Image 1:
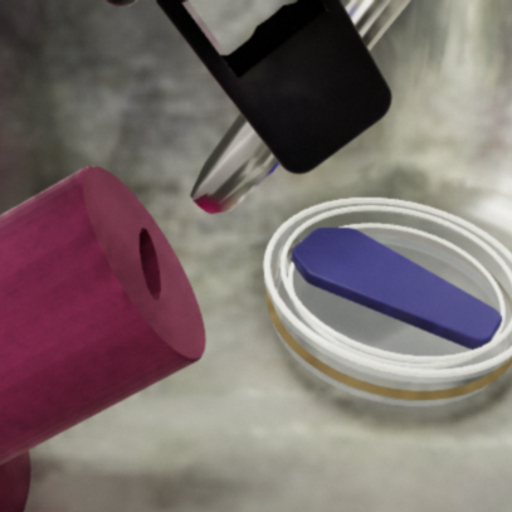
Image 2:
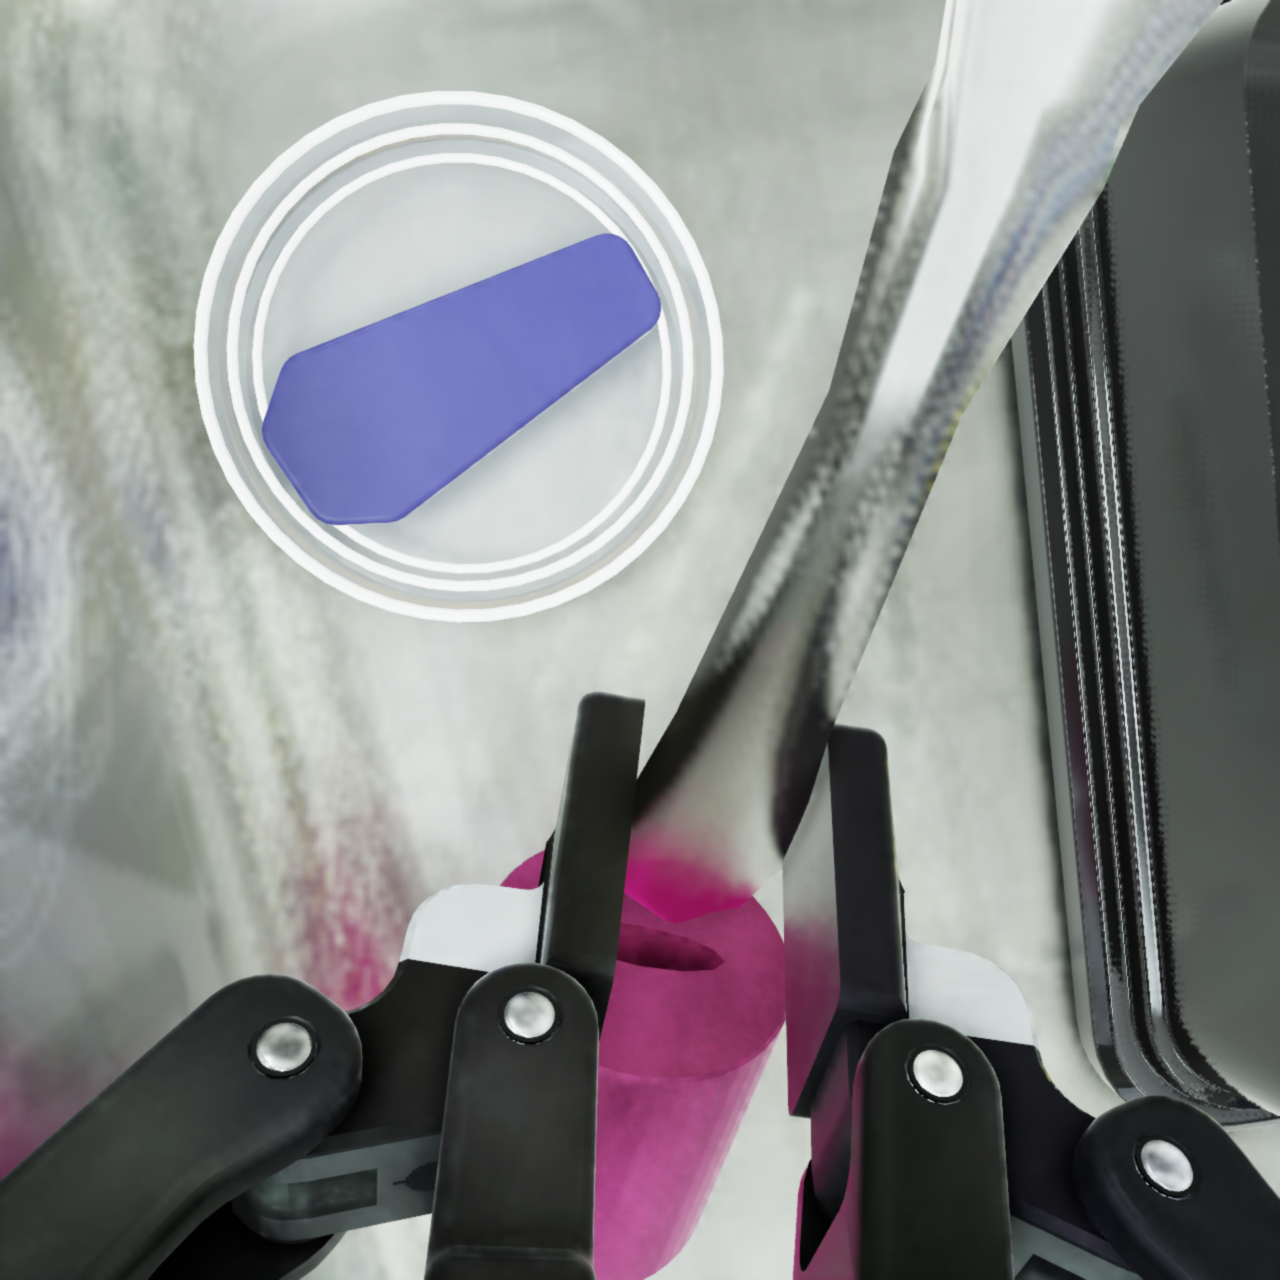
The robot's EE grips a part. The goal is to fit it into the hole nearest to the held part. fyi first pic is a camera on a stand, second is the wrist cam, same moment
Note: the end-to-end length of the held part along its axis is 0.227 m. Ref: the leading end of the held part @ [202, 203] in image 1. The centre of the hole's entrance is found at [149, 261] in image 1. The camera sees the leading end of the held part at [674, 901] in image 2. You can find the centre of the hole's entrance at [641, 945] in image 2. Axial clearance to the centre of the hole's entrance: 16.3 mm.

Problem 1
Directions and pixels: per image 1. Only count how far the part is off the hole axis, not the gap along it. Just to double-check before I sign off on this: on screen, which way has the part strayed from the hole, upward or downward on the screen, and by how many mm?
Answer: Upward, 5.2 mm
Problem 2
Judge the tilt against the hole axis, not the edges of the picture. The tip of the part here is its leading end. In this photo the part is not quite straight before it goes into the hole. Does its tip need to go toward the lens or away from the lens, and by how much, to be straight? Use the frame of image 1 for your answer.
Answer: Toward the lens, 10°
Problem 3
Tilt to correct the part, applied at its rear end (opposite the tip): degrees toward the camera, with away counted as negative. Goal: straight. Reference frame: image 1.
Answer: -10°
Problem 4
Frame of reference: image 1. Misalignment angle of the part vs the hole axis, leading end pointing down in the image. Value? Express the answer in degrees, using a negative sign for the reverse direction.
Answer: 19
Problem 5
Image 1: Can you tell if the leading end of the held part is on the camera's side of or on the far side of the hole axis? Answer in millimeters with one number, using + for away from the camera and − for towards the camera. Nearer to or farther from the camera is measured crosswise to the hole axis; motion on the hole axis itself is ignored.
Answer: -4.5
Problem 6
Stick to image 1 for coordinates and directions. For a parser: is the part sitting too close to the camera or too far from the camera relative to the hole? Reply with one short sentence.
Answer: It is too close to the camera.
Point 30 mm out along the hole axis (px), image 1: [277, 192]
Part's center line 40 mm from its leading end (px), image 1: [341, 41]
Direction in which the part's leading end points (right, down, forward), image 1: [-0.66, 0.69, 0.29]
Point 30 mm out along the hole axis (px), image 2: [691, 789]
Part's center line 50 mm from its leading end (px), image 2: [763, 704]
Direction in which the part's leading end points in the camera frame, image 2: [-0.16, 0.56, 0.81]
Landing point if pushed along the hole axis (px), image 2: [647, 983]
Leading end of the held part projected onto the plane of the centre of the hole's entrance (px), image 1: [131, 242]
